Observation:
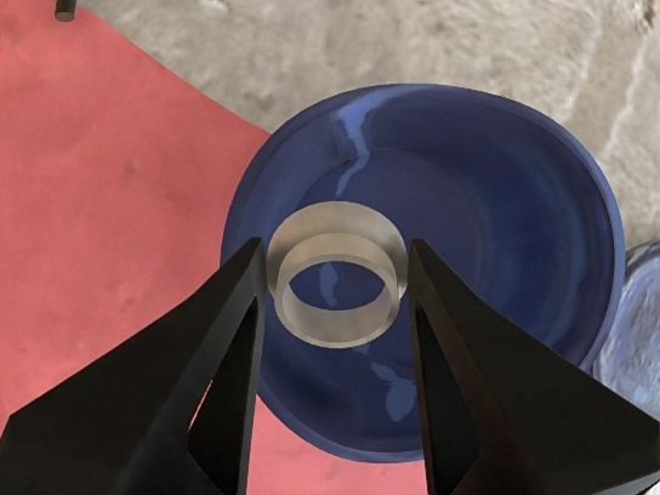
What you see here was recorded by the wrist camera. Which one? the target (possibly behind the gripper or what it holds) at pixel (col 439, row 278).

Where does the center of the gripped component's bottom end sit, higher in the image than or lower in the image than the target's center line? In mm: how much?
7.6 mm higher

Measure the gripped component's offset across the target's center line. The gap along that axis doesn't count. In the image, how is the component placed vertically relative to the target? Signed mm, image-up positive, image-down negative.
+7.6 mm

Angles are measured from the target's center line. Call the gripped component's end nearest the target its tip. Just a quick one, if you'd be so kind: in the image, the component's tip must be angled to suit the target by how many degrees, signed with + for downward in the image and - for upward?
+30°

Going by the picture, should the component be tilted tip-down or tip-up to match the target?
tip-down
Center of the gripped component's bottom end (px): (337, 262)
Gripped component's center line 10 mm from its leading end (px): (337, 284)
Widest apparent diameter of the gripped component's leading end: 138 px
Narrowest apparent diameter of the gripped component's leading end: 113 px
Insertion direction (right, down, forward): [-0.04, 0.19, 0.98]
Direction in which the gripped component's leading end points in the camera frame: [-0.02, -0.32, 0.95]
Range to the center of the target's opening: 14.8 cm
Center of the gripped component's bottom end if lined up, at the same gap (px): (456, 286)
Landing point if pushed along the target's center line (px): (336, 257)
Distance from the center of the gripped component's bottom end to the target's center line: 34.2 mm
